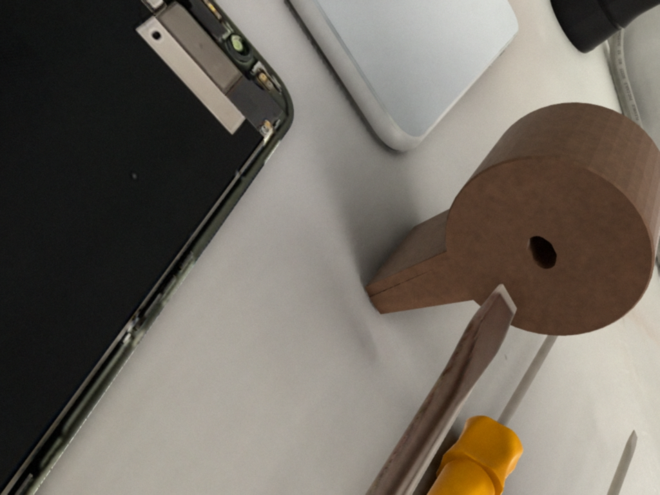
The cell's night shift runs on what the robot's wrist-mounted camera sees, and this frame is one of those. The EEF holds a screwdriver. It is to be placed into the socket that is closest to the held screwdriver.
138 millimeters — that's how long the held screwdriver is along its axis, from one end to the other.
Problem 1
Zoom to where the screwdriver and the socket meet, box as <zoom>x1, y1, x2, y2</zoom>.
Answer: <zoom>340, 80, 650, 390</zoom>
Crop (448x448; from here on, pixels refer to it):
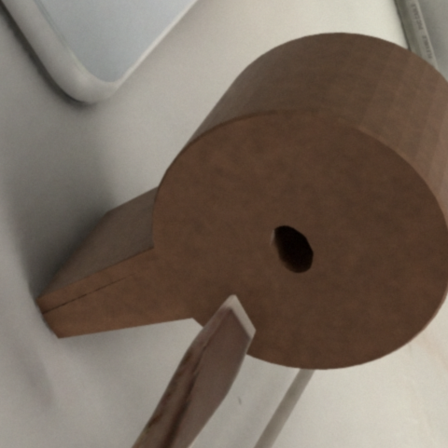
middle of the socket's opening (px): (291, 249)
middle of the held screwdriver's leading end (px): (243, 313)
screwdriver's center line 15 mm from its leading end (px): (193, 395)
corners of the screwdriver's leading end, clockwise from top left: (228, 294), (235, 293), (257, 331), (250, 332)
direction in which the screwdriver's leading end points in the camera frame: [0.54, -0.58, 0.61]
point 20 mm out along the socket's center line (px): (258, 321)
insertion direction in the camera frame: [0.46, -0.47, 0.76]
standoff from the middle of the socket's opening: 2.74 cm
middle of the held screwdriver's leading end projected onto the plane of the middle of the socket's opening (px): (291, 214)
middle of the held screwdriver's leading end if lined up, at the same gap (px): (244, 352)
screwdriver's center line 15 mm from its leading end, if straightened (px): (208, 383)
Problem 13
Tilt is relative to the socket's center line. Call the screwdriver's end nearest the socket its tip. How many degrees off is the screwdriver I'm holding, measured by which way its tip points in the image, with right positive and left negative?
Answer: 3.9°
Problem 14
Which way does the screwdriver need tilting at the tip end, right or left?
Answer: Left
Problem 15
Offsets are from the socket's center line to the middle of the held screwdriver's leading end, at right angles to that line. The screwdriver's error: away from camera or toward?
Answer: Toward the camera.
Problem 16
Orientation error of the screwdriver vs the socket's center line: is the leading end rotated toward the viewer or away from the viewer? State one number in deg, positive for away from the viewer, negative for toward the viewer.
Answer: -11.1
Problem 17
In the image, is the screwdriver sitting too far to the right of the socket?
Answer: No
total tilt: 11.7°
